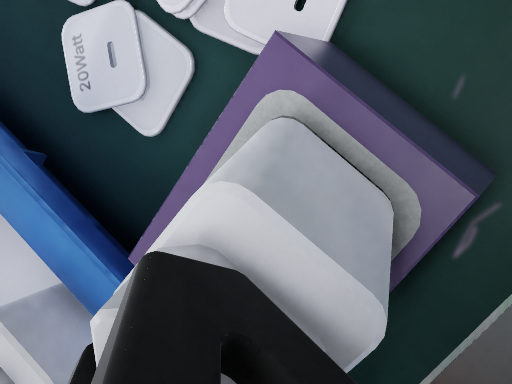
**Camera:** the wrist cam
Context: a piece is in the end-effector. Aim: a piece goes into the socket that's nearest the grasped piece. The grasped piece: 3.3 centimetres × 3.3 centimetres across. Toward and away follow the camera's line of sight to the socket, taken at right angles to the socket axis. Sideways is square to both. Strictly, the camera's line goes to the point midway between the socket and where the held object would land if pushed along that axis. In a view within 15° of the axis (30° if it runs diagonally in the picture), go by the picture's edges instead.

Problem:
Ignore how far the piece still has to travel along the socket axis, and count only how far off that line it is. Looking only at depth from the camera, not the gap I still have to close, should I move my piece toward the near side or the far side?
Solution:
Toward the far side.
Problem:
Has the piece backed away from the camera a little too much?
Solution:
No
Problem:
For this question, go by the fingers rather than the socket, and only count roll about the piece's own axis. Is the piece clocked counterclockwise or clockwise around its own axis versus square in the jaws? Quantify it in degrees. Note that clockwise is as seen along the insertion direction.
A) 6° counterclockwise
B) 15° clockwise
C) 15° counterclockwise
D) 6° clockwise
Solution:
D
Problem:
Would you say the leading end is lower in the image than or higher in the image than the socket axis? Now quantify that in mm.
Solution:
0.5 mm higher
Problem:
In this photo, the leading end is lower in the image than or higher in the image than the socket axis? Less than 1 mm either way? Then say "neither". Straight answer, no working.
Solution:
neither
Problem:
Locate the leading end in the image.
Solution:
[292, 214]
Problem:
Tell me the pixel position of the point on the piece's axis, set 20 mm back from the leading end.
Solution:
[272, 253]
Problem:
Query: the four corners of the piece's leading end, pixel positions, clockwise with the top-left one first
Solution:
[281, 104], [406, 211], [302, 312], [188, 216]
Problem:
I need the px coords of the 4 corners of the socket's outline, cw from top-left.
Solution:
[280, 103], [406, 210], [306, 324], [199, 220]
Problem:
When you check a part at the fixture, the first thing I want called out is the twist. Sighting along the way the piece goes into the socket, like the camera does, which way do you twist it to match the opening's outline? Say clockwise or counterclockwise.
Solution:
counterclockwise
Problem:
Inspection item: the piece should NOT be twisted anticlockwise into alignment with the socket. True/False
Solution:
False
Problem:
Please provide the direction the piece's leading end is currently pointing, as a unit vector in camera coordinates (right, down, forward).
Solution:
[0.23, -0.32, 0.92]
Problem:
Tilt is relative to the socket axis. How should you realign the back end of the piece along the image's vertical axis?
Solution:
Tilt it up
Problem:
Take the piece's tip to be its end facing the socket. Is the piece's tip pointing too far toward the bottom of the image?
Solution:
No
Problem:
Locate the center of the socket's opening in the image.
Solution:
[294, 216]
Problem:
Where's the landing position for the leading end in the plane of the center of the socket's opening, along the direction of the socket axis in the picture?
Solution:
[301, 209]
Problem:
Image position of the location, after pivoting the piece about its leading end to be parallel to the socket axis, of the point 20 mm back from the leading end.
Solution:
[248, 233]
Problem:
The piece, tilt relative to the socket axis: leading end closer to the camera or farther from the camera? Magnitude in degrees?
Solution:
7° farther
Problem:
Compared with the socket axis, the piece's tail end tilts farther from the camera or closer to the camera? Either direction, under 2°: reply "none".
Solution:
Closer
